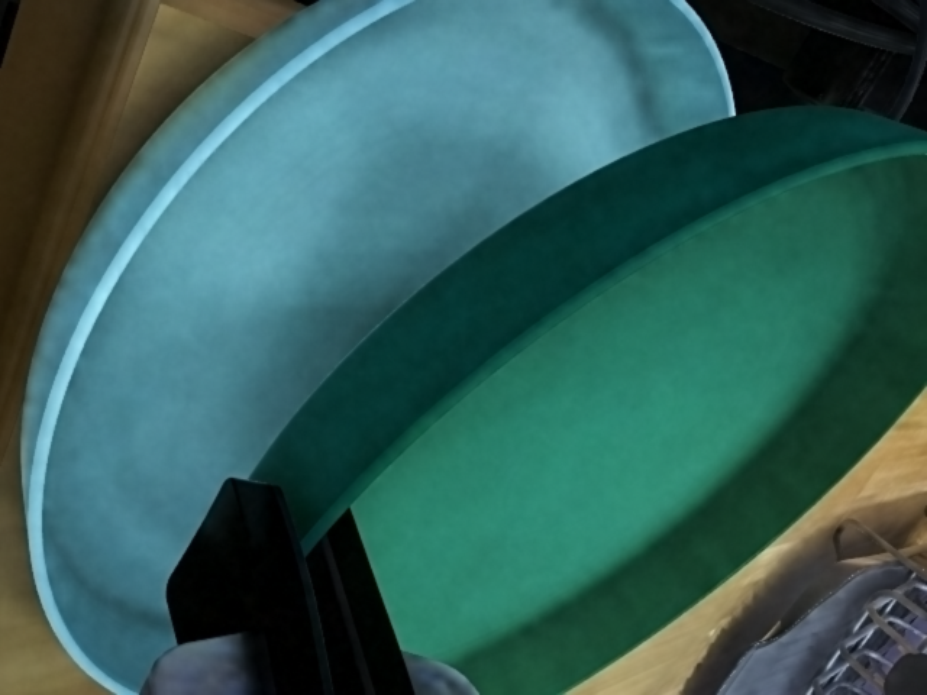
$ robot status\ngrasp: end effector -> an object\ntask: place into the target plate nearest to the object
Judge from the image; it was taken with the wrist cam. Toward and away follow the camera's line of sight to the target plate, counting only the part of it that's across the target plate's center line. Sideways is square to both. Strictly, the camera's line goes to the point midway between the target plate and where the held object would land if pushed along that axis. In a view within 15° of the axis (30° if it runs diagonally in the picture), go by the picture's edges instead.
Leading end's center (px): (580, 446)
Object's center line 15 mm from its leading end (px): (622, 499)
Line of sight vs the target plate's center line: 57°
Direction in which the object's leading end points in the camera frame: [-0.51, -0.69, 0.52]
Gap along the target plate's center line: 2.5 cm
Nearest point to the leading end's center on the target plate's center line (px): (540, 459)
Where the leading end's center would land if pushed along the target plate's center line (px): (502, 382)
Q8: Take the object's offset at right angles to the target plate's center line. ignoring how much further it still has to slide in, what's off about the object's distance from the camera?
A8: it's too far
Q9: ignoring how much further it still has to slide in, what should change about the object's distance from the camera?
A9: make it closer
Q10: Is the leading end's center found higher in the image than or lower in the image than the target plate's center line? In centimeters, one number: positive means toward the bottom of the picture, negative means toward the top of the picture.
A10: -0.7
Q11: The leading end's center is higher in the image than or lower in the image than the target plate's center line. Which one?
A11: Higher
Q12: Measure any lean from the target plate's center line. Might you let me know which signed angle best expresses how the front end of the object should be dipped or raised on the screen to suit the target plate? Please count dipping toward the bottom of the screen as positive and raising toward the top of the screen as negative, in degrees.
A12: +12°
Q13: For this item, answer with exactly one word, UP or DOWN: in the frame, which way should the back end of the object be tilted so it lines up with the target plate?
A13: UP
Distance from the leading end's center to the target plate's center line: 1.3 cm
